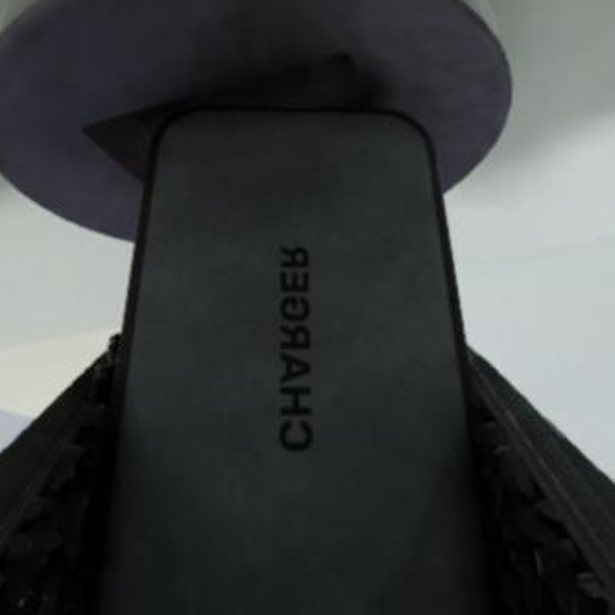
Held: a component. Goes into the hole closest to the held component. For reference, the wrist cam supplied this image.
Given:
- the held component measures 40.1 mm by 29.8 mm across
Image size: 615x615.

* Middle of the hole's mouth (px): (249, 145)
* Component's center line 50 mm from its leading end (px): (290, 524)
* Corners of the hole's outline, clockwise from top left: (77, 127), (348, 49), (400, 162), (178, 215)
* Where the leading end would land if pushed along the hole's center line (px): (288, 143)
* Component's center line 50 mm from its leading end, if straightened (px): (320, 523)
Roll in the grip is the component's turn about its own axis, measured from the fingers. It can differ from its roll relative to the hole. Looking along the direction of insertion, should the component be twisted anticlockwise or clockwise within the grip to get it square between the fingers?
anticlockwise
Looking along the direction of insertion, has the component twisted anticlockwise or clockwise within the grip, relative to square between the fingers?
clockwise
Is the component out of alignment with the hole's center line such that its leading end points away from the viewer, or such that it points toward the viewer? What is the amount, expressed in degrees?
0°
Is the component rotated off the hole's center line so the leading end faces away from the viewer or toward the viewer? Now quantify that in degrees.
0°
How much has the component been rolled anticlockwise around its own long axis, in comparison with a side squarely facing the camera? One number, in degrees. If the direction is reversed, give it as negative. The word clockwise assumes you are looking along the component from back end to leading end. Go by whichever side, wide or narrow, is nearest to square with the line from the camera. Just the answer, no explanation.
-2
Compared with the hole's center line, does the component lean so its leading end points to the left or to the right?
Right
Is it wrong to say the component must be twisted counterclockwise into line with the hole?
No
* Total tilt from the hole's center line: 4°
